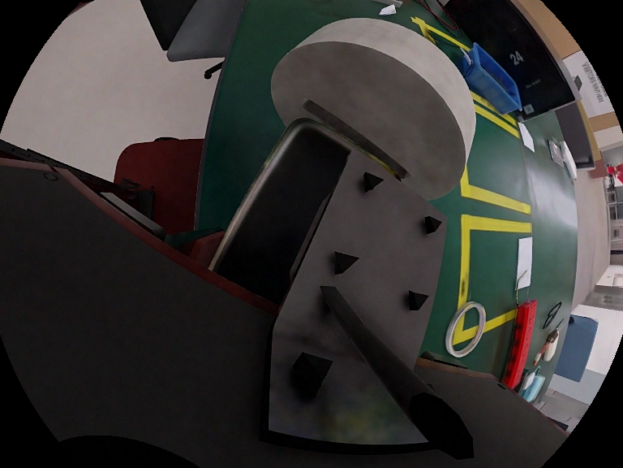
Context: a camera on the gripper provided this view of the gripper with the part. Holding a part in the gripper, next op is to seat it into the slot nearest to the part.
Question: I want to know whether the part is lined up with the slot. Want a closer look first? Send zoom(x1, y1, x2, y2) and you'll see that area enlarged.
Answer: zoom(190, 0, 530, 340)
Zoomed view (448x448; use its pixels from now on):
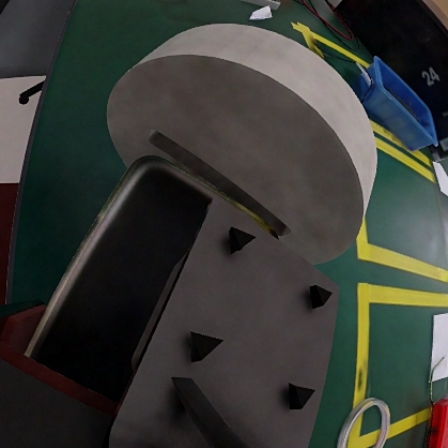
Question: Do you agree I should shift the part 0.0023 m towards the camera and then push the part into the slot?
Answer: Not yet. Tilt the part's back end 5° left, pivoting on its leading end. Then make that move, and slide it straight in.
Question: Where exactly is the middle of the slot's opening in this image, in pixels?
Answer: [221, 182]
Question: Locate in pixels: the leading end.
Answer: [215, 193]
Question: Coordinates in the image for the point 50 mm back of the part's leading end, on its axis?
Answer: [172, 279]
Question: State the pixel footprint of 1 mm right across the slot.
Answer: 2.0
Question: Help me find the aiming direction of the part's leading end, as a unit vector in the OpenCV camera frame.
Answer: [0.45, -0.89, 0.13]
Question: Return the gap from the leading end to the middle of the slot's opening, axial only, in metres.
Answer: 0.0056 m
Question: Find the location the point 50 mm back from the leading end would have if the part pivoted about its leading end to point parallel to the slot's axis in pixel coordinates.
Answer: [162, 274]
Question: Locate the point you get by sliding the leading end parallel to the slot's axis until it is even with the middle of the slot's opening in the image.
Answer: [220, 185]
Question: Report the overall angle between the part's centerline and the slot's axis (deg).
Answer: 5°
